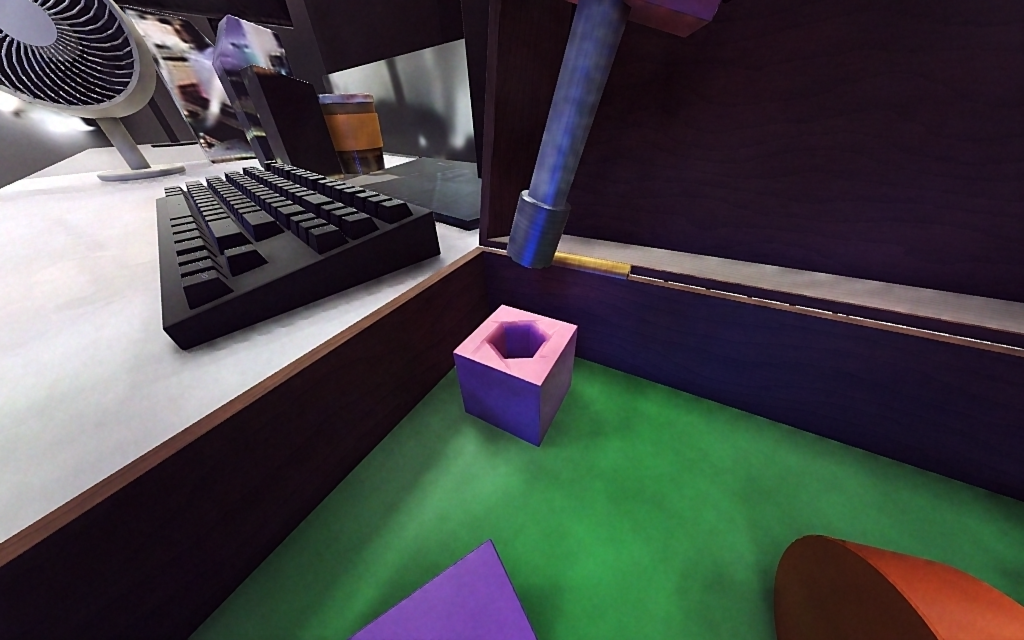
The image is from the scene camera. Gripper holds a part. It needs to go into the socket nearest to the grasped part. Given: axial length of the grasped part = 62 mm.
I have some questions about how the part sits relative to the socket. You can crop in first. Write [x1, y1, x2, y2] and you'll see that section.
[320, 0, 780, 460]
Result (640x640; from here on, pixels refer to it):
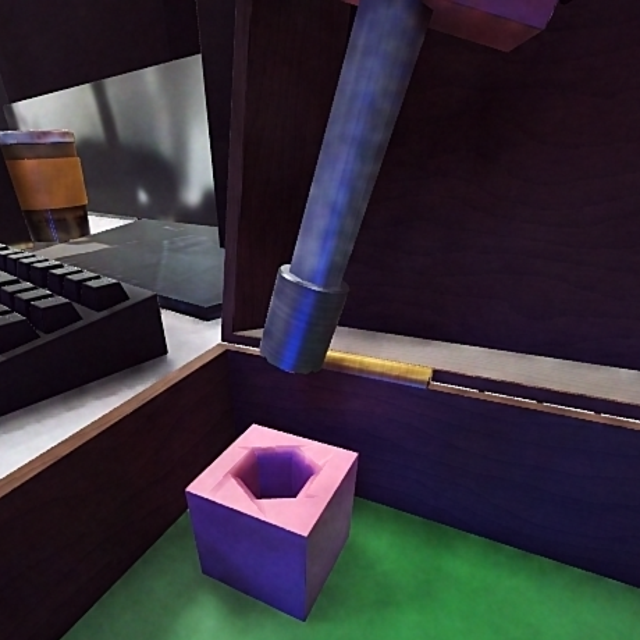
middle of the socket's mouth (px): (275, 470)
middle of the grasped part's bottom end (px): (290, 358)
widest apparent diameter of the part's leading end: 65 px
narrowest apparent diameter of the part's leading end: 27 px
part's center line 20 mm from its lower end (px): (327, 235)
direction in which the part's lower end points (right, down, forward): [-0.23, 0.77, 0.59]
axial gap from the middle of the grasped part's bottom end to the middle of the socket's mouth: 23 mm
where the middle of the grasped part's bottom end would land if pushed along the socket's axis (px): (291, 460)

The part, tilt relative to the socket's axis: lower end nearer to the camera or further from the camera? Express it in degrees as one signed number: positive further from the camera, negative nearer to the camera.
+1

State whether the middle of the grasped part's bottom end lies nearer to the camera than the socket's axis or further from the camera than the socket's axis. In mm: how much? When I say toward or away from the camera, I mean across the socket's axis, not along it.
further, 3 mm

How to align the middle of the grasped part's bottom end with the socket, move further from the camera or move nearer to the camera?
nearer

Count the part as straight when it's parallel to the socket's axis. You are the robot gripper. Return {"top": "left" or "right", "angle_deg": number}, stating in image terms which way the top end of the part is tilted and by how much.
{"top": "right", "angle_deg": 16}

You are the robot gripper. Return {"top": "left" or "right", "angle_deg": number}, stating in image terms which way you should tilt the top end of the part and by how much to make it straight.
{"top": "left", "angle_deg": 16}
